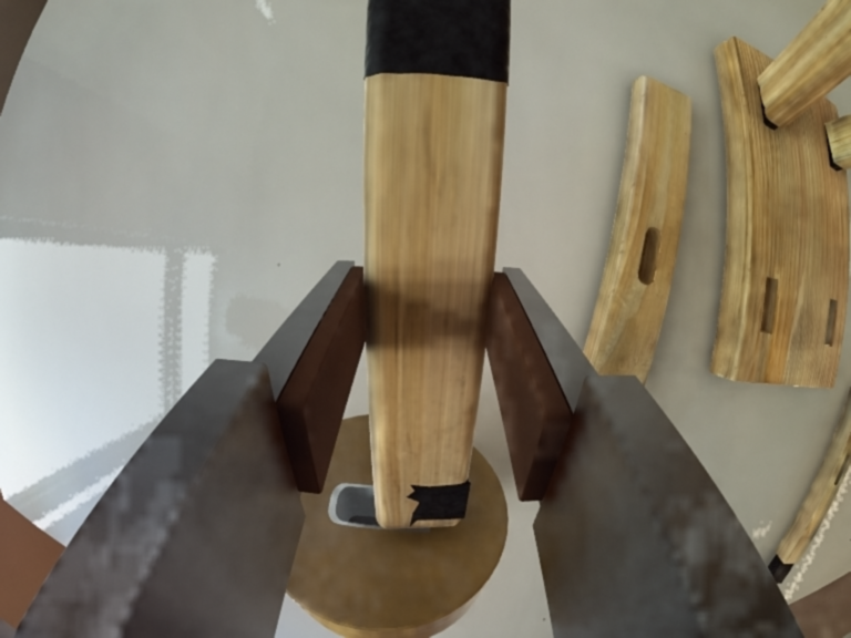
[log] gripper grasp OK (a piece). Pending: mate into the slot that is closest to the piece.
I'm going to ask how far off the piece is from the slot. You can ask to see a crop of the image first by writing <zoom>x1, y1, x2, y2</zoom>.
<zoom>180, 178, 640, 638</zoom>
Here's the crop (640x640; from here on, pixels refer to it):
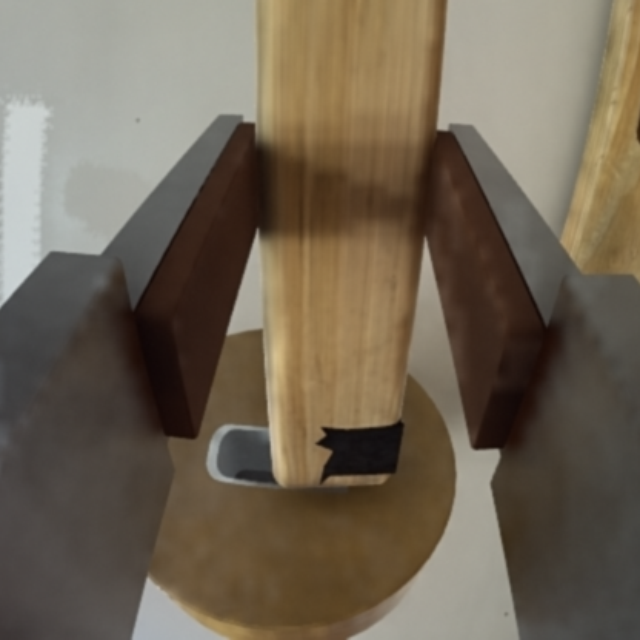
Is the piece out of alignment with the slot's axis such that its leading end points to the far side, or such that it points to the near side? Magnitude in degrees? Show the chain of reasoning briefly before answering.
If it were straight, the piece would be seen about 26° from end-on
It's seen about 37° from end-on
Its back end leans 37 - 26 = 11° to the far side, so its leading end points to the near side
Final answer: Near side, 11 degrees
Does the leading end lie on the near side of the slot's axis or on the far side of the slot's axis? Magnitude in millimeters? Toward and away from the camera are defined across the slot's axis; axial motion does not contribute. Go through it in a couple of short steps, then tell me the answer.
Leading end at [332, 470], slot at [278, 457]
Gap along the axis ≈ 7.4 mm
Pushed straight in, it lands at [331, 484]
Its miss has a component of 29.2 px to the near side
Scale that way ≈ 3.67 px/mm
Offset = 29.2 / 3.67 = 8.0 mm
Final answer: Near side, 8.0 mm
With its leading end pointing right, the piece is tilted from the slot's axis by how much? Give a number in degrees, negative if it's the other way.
-1
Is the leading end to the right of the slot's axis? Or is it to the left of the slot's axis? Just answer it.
Right
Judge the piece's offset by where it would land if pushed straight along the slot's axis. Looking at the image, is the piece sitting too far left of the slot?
No
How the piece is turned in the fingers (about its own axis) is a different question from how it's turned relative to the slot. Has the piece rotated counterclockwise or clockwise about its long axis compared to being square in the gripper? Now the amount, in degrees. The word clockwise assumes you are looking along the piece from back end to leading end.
Counterclockwise, 6 degrees
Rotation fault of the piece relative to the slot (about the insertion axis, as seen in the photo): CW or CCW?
CCW
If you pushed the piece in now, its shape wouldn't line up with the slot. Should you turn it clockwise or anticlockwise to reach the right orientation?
Turn it clockwise.
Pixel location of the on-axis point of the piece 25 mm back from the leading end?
[335, 393]
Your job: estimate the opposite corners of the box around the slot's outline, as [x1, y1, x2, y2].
[216, 429, 340, 487]
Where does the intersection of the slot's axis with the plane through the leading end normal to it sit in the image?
[276, 442]
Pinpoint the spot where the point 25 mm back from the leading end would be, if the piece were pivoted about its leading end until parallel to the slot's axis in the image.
[334, 412]
